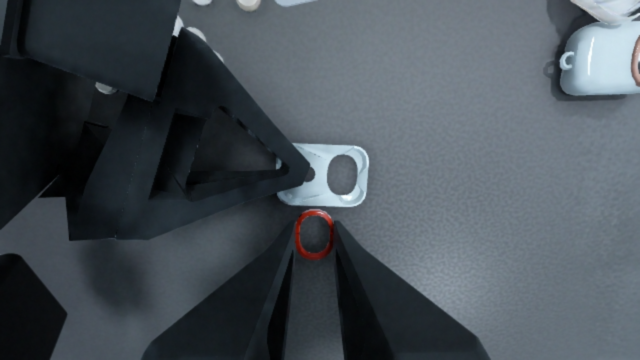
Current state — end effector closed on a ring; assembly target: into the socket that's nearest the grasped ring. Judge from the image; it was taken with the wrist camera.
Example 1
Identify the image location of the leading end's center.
[314, 233]
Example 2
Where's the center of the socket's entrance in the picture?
[322, 175]
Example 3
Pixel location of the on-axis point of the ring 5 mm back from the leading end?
[314, 237]
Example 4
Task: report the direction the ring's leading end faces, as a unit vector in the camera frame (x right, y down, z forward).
[-0.04, -0.15, 0.99]
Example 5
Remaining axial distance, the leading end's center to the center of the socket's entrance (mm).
Can't tell exactly when looking along the axis: about 0 to 12 mm. A look from the side would settle it.
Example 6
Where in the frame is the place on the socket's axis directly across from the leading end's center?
[323, 178]
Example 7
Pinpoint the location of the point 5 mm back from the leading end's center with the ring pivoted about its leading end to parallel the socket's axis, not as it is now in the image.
[314, 237]
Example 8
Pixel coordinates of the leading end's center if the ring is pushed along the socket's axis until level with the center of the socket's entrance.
[314, 227]
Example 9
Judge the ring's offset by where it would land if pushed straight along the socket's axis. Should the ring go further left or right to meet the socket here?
right
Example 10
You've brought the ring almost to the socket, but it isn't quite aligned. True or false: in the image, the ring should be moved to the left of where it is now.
False
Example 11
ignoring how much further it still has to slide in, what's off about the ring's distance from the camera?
it's too far
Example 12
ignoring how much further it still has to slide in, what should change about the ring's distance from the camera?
make it closer
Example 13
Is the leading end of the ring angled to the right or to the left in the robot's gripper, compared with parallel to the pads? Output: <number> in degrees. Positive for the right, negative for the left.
0
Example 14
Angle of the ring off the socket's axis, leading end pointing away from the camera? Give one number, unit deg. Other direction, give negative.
1
